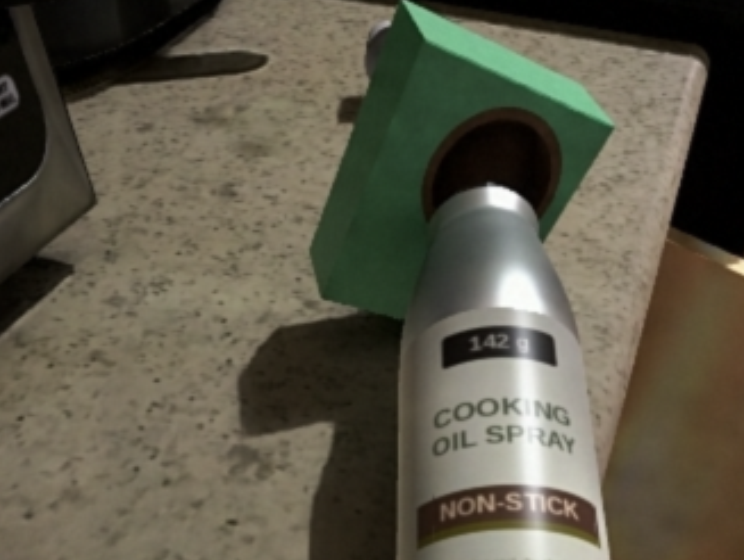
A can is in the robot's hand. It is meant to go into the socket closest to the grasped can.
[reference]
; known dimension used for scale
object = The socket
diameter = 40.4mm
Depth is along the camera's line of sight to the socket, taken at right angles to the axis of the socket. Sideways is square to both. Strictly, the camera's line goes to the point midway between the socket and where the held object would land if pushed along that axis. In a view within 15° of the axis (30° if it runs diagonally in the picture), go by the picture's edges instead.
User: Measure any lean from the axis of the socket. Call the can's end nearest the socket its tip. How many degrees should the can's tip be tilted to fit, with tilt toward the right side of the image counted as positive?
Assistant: -15°

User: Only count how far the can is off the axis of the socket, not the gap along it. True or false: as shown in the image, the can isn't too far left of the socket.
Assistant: False

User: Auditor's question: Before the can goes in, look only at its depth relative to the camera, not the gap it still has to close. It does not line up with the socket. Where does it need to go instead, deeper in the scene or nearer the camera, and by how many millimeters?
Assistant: Nearer the camera, 4 mm

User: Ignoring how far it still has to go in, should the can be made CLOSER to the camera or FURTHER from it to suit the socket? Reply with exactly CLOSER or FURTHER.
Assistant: CLOSER

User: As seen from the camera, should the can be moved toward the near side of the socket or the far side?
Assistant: near
